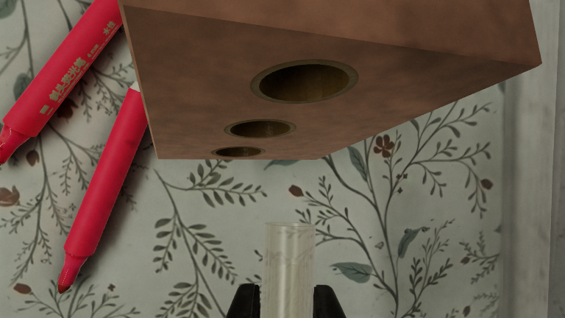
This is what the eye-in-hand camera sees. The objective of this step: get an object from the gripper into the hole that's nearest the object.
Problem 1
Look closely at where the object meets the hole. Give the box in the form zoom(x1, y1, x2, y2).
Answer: zoom(120, 8, 430, 318)
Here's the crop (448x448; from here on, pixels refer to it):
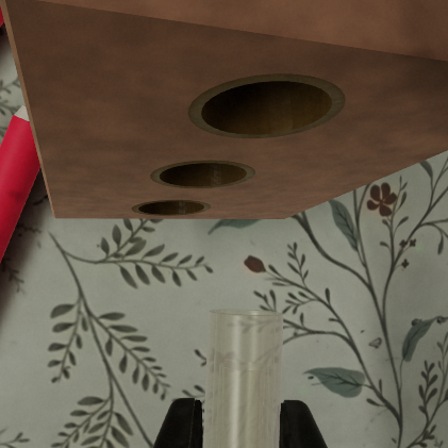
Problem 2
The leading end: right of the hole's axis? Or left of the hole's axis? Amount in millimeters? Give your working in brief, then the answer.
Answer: Leading end at (246, 311), hole at (203, 175)
Gap along the axis ≈ 28.4 mm
Pushed straight in, it lands at (238, 176)
Its miss has a component of 34.6 px right
Scale that way ≈ 4.72 px/mm
Offset = 34.6 / 4.72 = 7.3 mm
Final answer: 7.3 mm right
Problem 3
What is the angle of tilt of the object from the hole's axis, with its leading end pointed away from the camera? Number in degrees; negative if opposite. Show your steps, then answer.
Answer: Leading end at (246, 311)
20 mm back along its center line: (242, 414)
If it were straight, that would be at (252, 415)
The difference has a component of 1.3 px away from the camera
At about 1.3 px/mm, that's 1.3 / 1.3 = 1.0 mm
Its back end leans asin(1.0 / 20) = 3° that way, so its leading end points toward the camera
Final answer: -3
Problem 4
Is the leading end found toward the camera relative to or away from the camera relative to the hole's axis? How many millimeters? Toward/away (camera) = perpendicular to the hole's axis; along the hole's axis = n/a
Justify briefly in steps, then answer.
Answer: Leading end at (246, 311), hole at (203, 175)
Gap along the axis ≈ 28.4 mm
Pushed straight in, it lands at (238, 176)
Its miss has a component of 2.7 px away from the camera
Scale that way ≈ 1.25 px/mm
Offset = 2.7 / 1.25 = 2.2 mm
Final answer: 2.2 mm away
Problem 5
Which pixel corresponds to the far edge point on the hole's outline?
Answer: (205, 186)
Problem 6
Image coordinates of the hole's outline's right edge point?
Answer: (246, 173)
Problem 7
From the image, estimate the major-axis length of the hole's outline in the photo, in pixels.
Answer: 87
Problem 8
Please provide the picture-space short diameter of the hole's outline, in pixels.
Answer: 23
